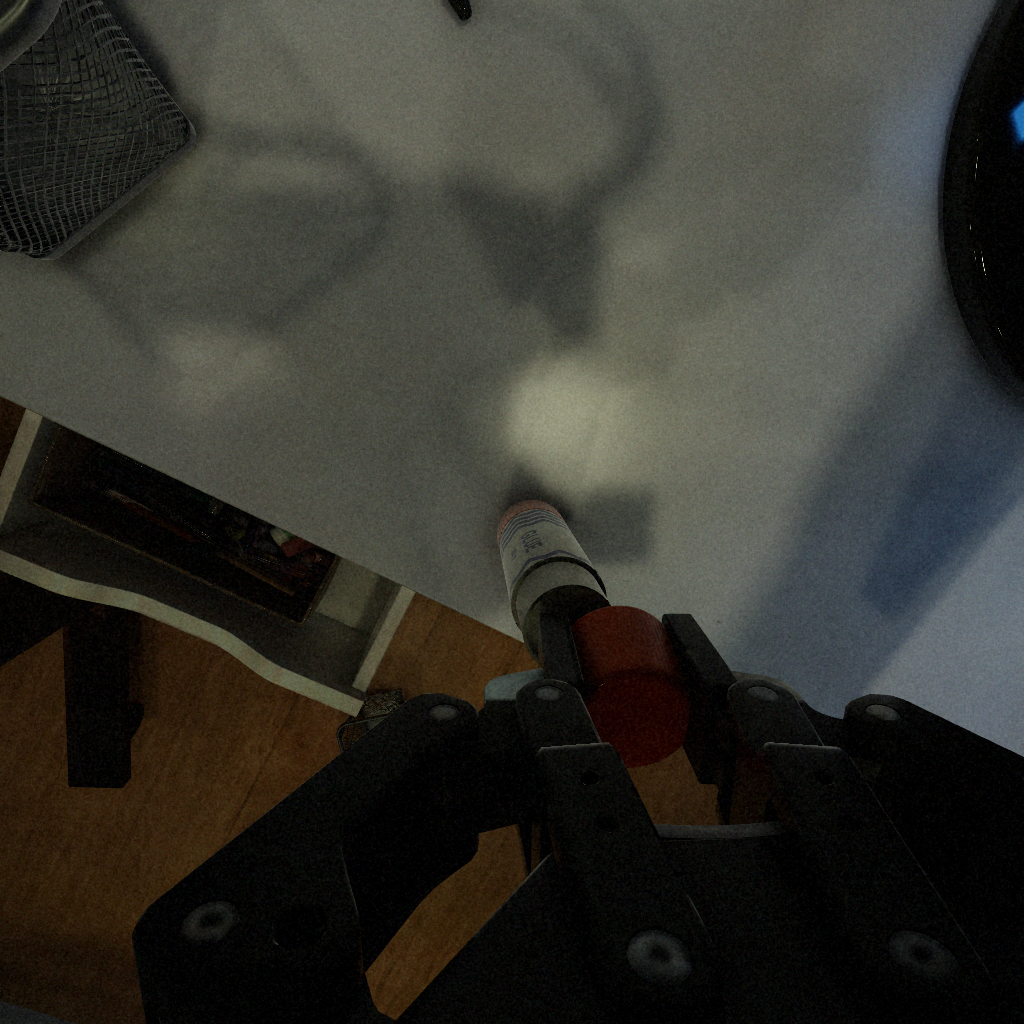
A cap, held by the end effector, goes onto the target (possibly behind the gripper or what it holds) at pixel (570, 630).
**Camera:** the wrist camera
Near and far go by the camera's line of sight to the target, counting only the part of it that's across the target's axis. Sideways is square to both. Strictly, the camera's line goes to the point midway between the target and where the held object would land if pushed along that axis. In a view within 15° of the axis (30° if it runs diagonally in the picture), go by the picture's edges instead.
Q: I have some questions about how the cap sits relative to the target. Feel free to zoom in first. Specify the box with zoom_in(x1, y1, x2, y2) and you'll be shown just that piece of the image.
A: zoom_in(440, 580, 710, 850)
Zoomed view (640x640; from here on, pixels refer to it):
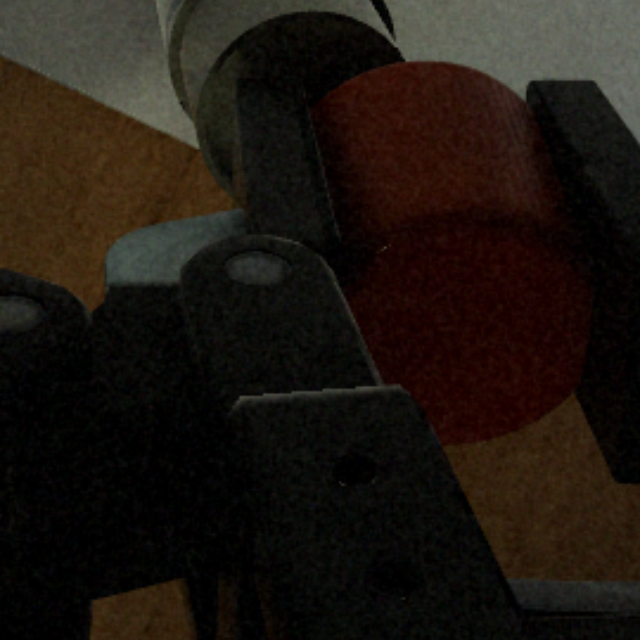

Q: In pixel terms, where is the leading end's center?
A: [415, 172]

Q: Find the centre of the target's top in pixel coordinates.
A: [308, 118]

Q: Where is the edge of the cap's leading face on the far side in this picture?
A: [461, 268]

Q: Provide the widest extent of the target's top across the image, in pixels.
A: 227 px

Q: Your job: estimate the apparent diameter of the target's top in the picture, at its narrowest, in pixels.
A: 208 px

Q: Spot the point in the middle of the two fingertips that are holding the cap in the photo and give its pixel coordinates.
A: [410, 171]

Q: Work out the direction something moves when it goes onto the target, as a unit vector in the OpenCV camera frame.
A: [-0.07, -0.21, 0.97]

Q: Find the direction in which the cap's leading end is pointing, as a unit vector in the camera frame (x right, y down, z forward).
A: [-0.02, -0.41, 0.91]

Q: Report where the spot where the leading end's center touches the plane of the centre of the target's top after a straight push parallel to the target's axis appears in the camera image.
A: [405, 154]

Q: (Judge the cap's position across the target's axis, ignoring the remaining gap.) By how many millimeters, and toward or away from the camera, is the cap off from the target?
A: 8 mm away from the camera.

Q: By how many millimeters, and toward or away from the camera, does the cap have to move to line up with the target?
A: 8 mm toward the camera.

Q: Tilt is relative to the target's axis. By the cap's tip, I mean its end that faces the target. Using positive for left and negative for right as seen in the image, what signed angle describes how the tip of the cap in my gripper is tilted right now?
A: -7°

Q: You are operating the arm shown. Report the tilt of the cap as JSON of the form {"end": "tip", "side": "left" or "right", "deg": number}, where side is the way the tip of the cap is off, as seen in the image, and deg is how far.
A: {"end": "tip", "side": "right", "deg": 7}

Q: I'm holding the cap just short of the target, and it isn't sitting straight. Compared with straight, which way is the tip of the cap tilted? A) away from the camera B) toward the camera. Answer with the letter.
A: B

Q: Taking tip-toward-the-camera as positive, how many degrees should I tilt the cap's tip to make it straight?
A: -10 degrees

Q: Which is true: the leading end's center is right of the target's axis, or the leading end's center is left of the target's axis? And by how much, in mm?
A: Right, 8 mm
